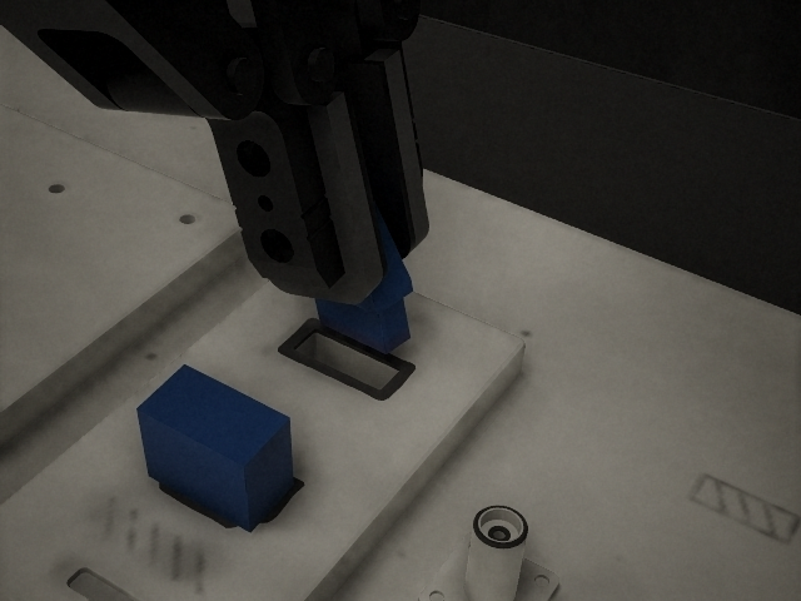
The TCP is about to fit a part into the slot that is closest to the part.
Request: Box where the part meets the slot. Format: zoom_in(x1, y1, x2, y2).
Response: zoom_in(240, 220, 500, 480)
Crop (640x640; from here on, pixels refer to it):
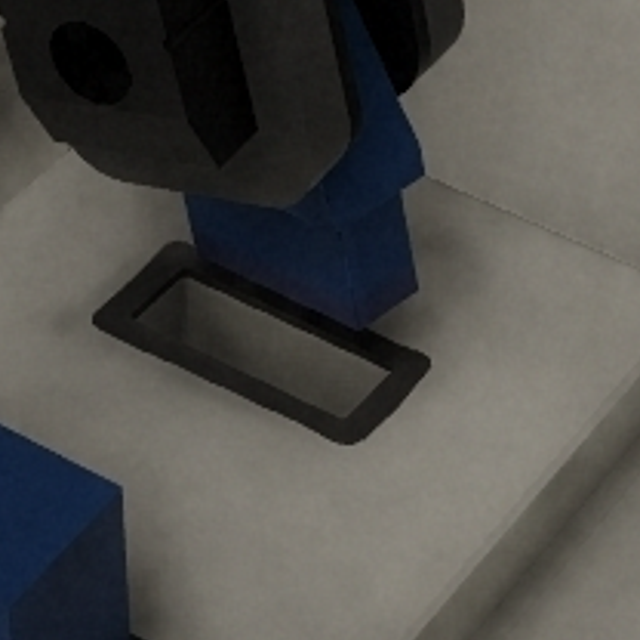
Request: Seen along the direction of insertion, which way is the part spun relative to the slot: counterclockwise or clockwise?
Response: It's spun clockwise.
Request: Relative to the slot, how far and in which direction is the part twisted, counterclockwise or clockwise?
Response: It's twisted 13° clockwise.
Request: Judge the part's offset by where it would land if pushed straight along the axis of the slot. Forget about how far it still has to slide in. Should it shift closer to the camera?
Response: Yes
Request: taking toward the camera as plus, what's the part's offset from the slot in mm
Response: -5 mm
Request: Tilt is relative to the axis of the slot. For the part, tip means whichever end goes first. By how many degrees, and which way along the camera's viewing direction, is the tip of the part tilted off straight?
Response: 7° toward the camera
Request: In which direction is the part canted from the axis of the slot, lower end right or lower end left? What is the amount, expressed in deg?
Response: 12 degrees right
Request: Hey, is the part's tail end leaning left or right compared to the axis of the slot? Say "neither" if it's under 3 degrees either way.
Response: left
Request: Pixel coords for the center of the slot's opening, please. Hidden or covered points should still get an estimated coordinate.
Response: (262, 341)
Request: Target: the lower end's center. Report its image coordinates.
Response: (305, 271)
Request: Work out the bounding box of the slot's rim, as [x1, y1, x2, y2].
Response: [126, 264, 398, 421]
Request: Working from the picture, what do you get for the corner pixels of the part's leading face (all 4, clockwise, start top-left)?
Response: (195, 254), (255, 215), (419, 289), (359, 331)
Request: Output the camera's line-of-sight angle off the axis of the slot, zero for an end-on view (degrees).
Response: 48
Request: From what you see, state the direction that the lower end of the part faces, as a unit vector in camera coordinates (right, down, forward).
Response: [0.16, 0.83, 0.53]
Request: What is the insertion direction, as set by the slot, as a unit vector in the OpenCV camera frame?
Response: [-0.06, 0.77, 0.63]
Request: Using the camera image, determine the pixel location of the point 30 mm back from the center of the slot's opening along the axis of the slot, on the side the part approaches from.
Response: (276, 13)
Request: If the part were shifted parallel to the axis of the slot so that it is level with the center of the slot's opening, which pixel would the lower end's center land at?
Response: (304, 301)
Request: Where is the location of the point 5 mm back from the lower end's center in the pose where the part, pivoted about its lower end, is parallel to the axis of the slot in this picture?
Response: (308, 220)
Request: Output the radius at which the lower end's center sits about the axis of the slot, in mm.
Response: 6
